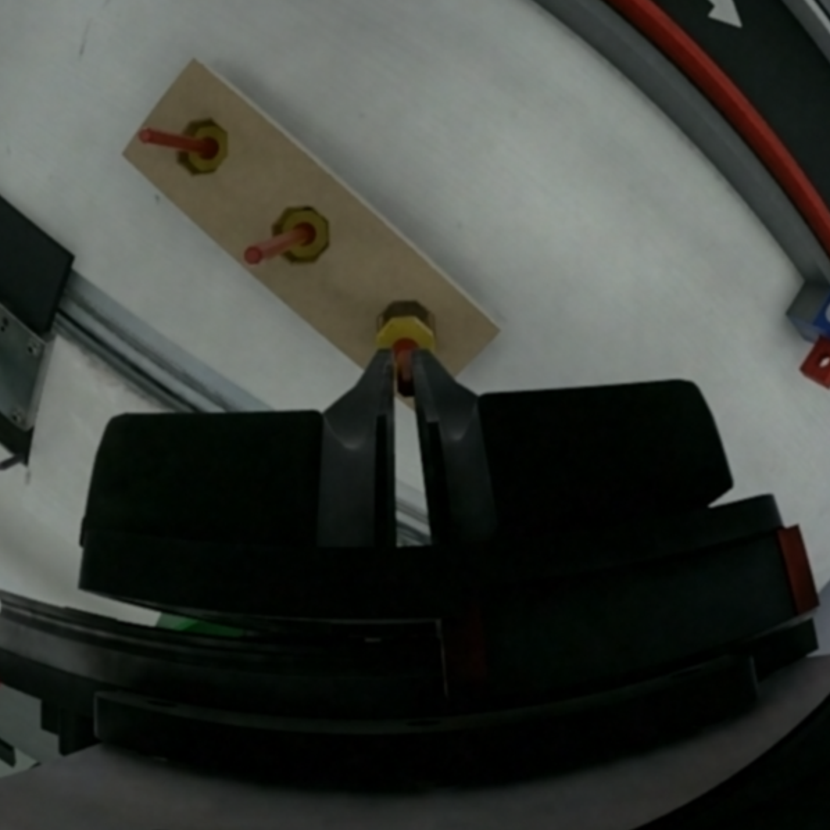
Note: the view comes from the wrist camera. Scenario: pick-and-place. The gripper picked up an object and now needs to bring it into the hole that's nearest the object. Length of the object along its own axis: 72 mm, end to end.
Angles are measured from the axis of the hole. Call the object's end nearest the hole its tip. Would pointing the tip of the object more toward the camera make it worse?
No
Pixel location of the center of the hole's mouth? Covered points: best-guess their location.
(406, 328)
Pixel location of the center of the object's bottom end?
(404, 334)
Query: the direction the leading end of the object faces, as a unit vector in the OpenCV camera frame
[-0.07, -0.21, 0.98]
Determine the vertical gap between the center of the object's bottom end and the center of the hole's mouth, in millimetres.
12.3 mm
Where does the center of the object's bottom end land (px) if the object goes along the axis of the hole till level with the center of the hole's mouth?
(404, 326)
